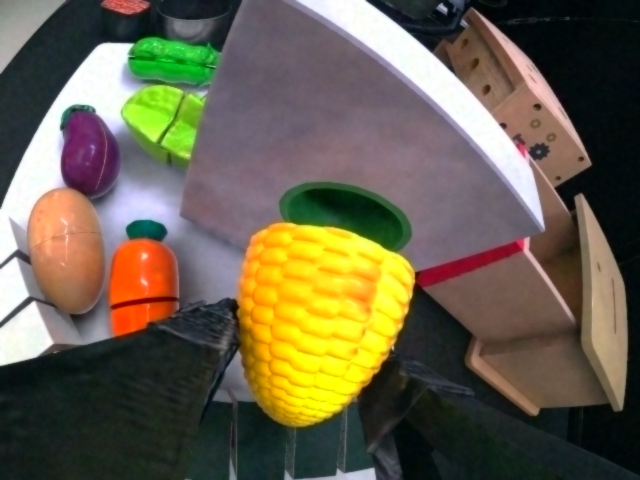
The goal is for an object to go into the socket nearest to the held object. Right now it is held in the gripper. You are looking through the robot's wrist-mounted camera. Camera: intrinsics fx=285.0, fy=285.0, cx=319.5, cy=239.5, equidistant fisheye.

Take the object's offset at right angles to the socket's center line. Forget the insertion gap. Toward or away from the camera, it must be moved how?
Away from the camera
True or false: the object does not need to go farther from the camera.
False
